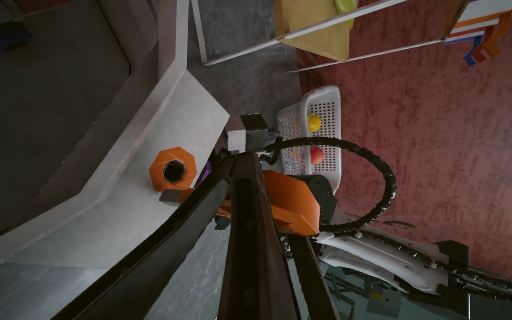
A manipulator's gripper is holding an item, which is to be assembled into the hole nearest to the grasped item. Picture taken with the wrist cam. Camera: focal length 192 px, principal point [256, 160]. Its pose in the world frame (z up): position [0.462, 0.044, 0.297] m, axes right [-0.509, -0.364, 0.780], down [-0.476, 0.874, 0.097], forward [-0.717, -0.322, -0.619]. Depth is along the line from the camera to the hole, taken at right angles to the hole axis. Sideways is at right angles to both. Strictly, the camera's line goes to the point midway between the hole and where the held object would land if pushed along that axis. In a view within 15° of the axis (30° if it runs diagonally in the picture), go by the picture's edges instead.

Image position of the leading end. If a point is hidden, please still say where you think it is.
[164, 197]

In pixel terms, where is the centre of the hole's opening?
[175, 171]

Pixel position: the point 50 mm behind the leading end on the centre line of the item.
[226, 202]

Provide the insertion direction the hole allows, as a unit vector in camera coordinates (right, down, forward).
[-0.78, -0.10, 0.62]

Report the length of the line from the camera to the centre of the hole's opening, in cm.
14.1 cm

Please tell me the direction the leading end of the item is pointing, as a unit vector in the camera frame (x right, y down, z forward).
[-0.85, 0.05, 0.52]

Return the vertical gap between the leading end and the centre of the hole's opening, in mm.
5 mm

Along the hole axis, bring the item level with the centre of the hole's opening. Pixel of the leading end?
[160, 195]

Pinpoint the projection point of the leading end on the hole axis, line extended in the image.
[179, 172]

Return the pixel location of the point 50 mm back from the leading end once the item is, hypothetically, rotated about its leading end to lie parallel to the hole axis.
[216, 220]

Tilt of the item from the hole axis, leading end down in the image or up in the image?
Down

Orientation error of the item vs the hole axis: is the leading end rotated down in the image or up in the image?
Down

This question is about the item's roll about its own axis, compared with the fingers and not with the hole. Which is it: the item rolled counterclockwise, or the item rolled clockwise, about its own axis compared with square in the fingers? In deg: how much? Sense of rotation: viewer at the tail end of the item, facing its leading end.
Counterclockwise, 6 degrees

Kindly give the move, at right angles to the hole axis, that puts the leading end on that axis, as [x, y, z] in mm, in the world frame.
[-1.2, -17.6, 0.0]

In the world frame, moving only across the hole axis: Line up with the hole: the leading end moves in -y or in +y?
-y

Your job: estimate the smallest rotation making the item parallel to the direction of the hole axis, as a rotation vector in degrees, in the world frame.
[-11, 2, 0]

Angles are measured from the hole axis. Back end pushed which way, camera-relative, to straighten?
Toward the camera.

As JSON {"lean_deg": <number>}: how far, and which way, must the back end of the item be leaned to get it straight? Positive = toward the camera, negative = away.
{"lean_deg": 3}

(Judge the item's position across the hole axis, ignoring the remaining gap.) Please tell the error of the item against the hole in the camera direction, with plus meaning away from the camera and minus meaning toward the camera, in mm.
-3 mm
